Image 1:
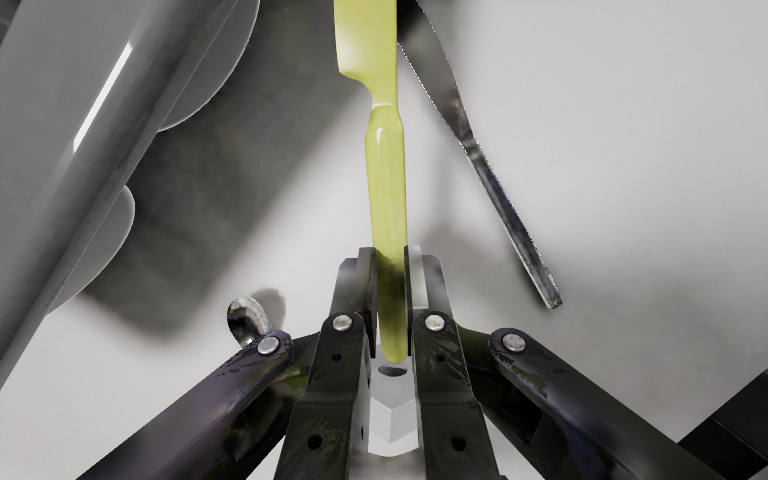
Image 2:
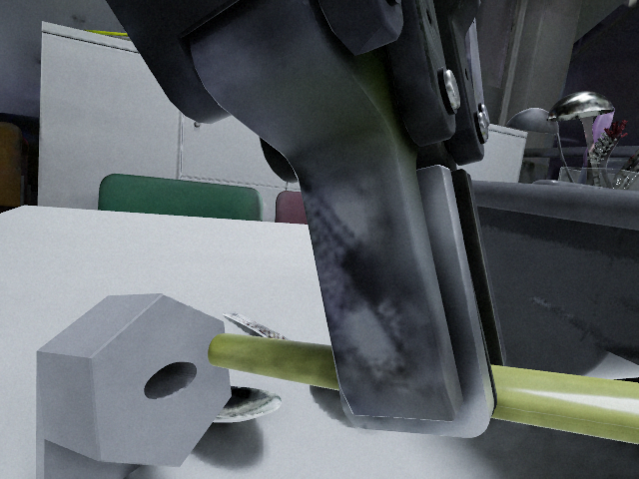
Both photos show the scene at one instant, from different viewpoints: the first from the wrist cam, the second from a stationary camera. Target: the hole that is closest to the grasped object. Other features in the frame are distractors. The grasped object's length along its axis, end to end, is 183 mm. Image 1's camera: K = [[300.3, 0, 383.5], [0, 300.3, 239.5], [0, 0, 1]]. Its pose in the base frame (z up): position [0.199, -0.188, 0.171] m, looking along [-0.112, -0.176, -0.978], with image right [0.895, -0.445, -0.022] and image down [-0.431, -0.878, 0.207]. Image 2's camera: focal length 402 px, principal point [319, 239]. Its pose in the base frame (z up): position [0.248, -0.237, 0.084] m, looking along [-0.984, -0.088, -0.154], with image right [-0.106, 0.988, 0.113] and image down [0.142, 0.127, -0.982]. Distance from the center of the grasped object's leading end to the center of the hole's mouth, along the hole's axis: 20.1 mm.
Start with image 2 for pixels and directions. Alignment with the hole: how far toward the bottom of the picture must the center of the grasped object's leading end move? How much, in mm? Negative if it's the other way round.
8
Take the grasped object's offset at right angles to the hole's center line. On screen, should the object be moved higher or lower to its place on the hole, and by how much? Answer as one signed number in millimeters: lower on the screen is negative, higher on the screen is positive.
-8 mm
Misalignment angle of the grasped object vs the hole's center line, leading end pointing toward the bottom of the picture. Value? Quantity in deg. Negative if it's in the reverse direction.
-2.7
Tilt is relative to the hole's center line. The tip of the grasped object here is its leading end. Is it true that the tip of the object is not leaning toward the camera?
No
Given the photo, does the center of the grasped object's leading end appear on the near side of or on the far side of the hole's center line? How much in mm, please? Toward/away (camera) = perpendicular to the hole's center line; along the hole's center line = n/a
4 mm to the near side
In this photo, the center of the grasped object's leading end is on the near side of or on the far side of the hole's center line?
near side
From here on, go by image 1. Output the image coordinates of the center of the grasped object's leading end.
[395, 358]
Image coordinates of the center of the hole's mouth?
[392, 370]
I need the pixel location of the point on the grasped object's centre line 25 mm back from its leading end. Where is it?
[393, 314]
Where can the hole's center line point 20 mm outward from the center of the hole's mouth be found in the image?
[394, 342]
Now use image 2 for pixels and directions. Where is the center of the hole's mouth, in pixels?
[172, 380]
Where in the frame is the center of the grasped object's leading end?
[219, 348]
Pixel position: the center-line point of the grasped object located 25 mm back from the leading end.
[314, 362]
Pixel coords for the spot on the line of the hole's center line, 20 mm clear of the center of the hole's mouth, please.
[225, 388]
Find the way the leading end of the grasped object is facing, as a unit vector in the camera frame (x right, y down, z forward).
[-0.87, 0.02, 0.50]
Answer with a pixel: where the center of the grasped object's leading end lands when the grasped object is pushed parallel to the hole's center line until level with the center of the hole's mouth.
[165, 344]
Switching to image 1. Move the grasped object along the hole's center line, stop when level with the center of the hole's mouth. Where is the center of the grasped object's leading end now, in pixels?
[393, 385]
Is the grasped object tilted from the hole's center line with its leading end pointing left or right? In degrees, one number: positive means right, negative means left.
4.8
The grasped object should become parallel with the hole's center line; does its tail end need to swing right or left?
right
